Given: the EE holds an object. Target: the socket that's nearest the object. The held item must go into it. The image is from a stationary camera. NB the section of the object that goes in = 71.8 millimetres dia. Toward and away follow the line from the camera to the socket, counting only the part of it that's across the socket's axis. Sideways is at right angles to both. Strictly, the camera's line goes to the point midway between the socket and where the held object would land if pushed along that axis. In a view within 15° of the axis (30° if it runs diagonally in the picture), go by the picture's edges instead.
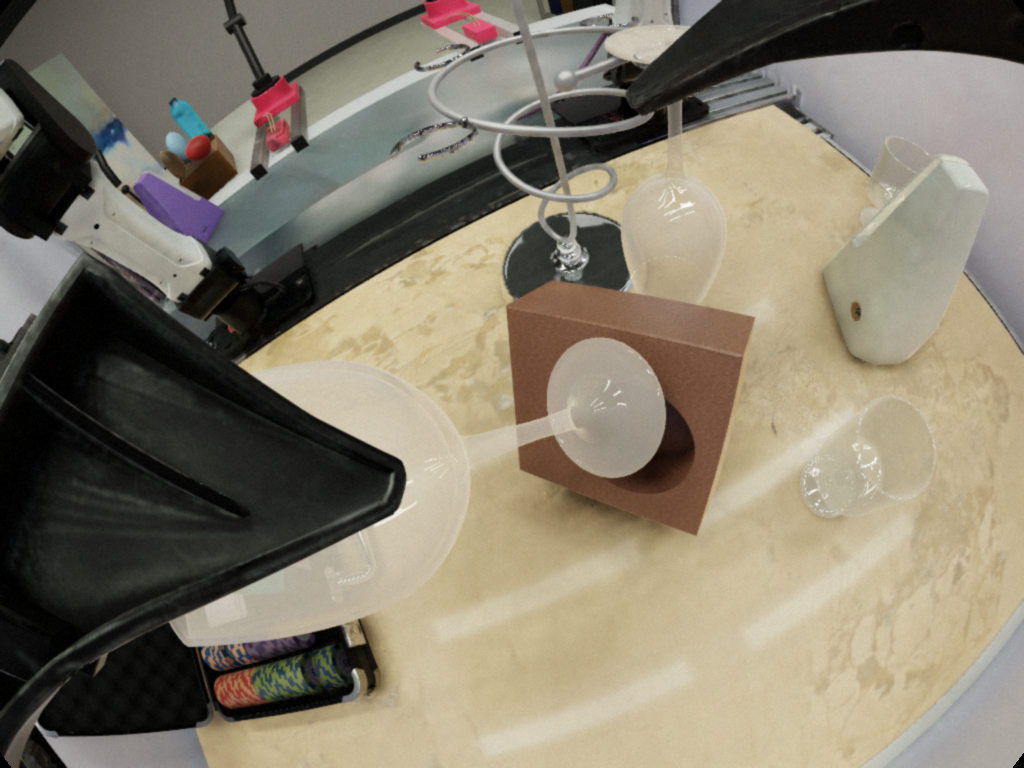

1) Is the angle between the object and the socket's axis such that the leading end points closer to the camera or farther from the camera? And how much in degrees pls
Farther, 10°
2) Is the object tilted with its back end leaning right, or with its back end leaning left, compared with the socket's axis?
Left
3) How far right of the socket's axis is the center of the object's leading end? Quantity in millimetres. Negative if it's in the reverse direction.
-22.7
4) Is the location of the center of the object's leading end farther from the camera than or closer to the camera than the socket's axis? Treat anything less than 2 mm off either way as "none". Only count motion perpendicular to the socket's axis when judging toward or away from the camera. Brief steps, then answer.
Leading end at (603, 408), socket at (630, 442)
Gap along the axis ≈ 16.3 mm
Pushed straight in, it lands at (616, 393)
Its miss has a component of 30.1 px closer to the camera
Scale that way ≈ 1.4 px/mm
Offset = 30.1 / 1.4 = 21.5 mm
Final answer: Closer
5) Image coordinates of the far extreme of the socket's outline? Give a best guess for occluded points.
(602, 477)
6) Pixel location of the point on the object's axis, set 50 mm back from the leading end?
(537, 429)
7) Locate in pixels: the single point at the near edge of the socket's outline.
(665, 399)
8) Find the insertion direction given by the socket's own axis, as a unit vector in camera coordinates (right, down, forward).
[0.57, -0.45, 0.68]
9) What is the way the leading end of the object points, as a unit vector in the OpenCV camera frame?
[0.72, -0.13, 0.68]
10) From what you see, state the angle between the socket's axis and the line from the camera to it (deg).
42°
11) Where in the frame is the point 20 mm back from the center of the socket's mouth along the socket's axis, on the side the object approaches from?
(616, 463)
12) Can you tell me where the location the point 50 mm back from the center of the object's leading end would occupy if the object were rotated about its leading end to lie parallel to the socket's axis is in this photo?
(553, 466)
